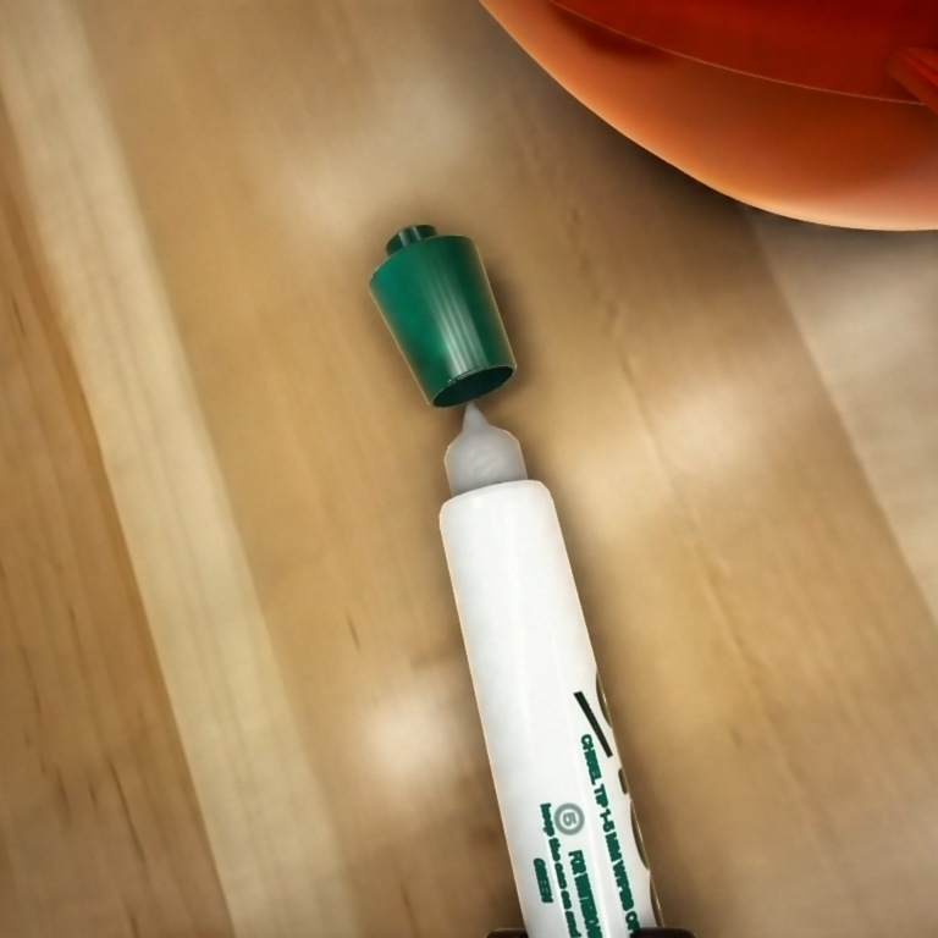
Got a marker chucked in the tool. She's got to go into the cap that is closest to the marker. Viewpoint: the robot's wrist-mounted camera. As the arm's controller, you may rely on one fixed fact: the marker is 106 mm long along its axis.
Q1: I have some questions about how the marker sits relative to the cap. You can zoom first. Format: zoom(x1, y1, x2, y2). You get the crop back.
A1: zoom(280, 350, 670, 740)
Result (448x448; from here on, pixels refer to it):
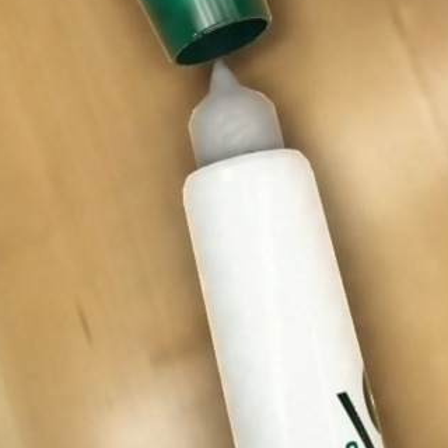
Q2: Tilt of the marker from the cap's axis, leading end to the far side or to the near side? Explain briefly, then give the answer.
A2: If it were straight, the marker would be seen about 75° from end-on
It's seen about 71° from end-on
Its back end leans 75 - 71 = 4° to the near side, so its leading end points to the far side
Answer: far side
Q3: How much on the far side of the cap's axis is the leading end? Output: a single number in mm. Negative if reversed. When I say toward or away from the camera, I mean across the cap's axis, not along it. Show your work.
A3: Leading end at (218, 62), cap at (221, 42)
Gap along the axis ≈ 3.0 mm
Pushed straight in, it lands at (210, 42)
Its miss has a component of 4.5 px to the near side
Scale that way ≈ 2.03 px/mm
Offset = 4.5 / 2.03 = 2.2 mm
Answer: -2.2
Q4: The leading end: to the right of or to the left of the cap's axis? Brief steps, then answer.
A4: Leading end at (218, 62), cap at (221, 42)
Gap along the axis ≈ 3.0 mm
Pushed straight in, it lands at (210, 42)
Its miss has a component of 10.9 px left
Scale that way ≈ 7.26 px/mm
Offset = 10.9 / 7.26 = 1.5 mm
Answer: left
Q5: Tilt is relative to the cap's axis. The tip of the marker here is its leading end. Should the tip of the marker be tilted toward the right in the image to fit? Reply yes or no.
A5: no
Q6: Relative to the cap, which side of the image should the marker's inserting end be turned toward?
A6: Left
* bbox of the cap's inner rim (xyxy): [175, 17, 267, 65]
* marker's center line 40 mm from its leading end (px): (289, 360)
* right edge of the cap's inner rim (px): (268, 22)
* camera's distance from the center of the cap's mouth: 11.8 cm
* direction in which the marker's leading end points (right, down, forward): [-0.22, -0.94, 0.24]
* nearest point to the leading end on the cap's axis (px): (230, 61)
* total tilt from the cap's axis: 10°
